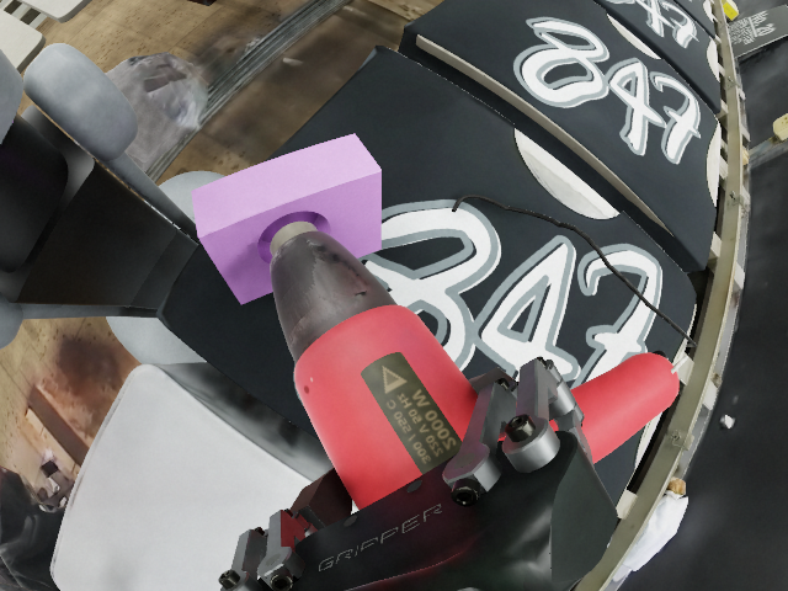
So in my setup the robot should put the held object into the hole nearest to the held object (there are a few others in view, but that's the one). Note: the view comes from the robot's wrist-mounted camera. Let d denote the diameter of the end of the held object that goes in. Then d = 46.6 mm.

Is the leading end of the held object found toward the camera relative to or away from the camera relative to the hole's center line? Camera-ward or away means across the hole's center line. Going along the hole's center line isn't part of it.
Toward
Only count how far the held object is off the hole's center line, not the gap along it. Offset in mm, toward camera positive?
17.3 mm
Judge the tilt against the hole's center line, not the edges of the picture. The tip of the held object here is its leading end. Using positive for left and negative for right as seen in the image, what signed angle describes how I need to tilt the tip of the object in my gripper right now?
-4.7°
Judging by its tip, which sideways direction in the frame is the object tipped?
Left
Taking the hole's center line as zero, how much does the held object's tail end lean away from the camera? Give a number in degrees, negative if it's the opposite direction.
-1.4
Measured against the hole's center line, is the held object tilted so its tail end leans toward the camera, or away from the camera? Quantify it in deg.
Toward, 1.4°
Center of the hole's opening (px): [294, 240]
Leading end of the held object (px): [293, 240]
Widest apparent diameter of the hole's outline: 77 px
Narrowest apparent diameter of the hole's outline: 50 px
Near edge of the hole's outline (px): [284, 215]
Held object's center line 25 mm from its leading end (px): [309, 268]
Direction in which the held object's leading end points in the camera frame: [-0.52, -0.74, 0.43]
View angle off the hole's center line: 49.8°
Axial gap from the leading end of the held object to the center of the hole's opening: 14.5 mm
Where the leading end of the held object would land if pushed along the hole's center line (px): [287, 224]
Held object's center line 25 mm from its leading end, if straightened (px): [306, 270]
